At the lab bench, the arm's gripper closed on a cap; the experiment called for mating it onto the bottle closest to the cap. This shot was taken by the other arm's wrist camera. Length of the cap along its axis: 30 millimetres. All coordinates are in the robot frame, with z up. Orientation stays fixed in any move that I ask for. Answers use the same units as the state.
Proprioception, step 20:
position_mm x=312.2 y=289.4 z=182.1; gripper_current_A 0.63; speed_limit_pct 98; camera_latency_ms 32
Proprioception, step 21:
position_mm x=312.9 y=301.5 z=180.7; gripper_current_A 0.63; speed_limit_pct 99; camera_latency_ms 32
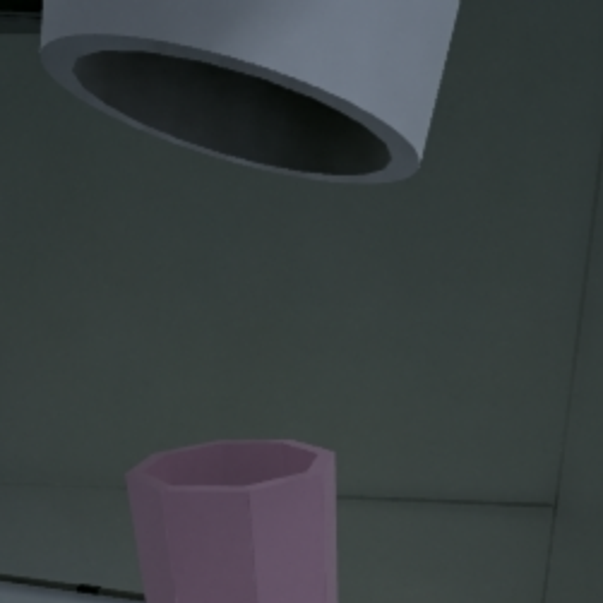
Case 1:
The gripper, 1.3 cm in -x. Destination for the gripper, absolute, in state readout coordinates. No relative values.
x=299.9 y=301.5 z=180.7
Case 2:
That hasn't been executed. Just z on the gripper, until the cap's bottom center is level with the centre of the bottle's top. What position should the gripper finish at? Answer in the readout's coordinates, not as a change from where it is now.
x=312.9 y=301.5 z=157.8
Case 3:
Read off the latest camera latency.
32 ms
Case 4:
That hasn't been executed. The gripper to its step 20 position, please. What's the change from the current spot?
x=-0.7 y=-12.1 z=1.4
